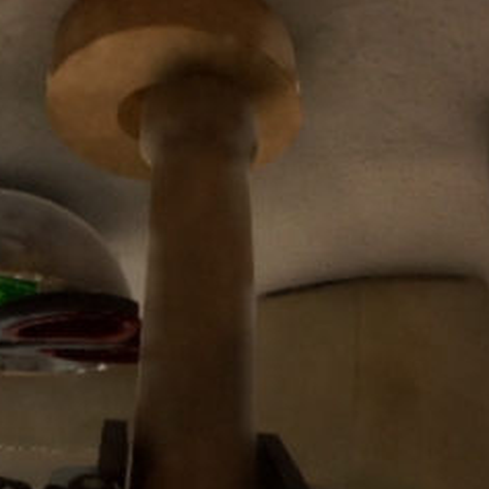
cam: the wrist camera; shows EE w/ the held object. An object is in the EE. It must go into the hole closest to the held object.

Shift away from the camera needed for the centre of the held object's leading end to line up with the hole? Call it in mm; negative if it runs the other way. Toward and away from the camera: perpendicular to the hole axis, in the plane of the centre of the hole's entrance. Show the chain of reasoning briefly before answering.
Leading end at [198, 110], hole at [173, 118]
Gap along the axis ≈ 5.7 mm
Pushed straight in, it lands at [197, 99]
Its miss has a component of 19.3 px towards the camera
Scale that way ≈ 1.67 px/mm
Offset = 19.3 / 1.67 = 11.6 mm
Final answer: 11.6

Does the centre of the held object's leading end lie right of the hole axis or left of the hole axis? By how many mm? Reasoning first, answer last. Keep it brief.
Leading end at [198, 110], hole at [173, 118]
Gap along the axis ≈ 5.7 mm
Pushed straight in, it lands at [197, 99]
Its miss has a component of 24.7 px right
Scale that way ≈ 2.71 px/mm
Offset = 24.7 / 2.71 = 9.1 mm
Final answer: Right, 9.1 mm

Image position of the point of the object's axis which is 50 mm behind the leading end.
[199, 225]

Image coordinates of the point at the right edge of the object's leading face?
[253, 113]

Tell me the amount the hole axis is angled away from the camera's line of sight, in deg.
50 degrees

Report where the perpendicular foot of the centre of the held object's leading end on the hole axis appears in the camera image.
[173, 129]

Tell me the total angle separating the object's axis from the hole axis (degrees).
0 degrees
